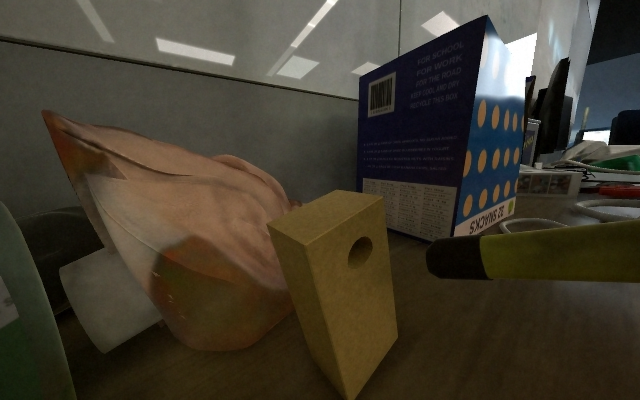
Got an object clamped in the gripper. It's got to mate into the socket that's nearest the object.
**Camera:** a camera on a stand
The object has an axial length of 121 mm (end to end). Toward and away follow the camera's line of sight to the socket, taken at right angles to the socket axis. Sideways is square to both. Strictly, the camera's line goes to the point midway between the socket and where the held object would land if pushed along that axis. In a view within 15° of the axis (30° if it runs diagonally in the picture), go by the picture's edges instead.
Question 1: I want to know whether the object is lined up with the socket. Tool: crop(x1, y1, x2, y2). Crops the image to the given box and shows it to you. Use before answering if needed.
crop(250, 10, 640, 400)
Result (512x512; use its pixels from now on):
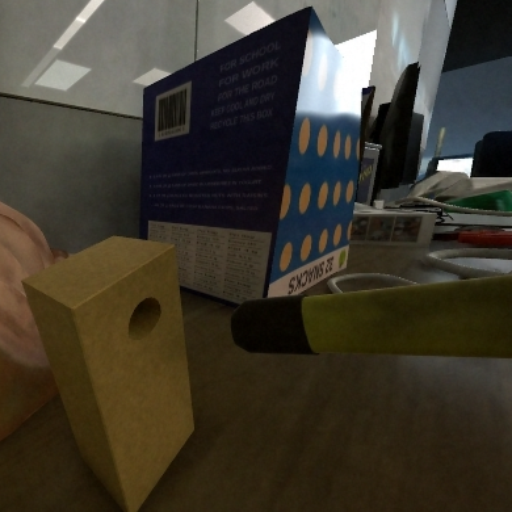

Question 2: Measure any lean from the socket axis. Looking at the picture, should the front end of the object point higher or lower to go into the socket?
higher

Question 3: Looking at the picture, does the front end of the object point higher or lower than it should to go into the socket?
lower

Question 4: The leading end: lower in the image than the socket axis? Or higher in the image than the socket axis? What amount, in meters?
0.007 m higher

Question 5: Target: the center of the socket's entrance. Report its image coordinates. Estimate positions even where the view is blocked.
(145, 318)

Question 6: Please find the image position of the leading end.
(238, 326)

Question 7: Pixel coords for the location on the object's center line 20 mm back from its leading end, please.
(359, 325)

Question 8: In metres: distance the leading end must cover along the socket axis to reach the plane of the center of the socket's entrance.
0.025 m

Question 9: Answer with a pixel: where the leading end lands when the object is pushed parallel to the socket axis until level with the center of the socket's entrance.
(151, 296)
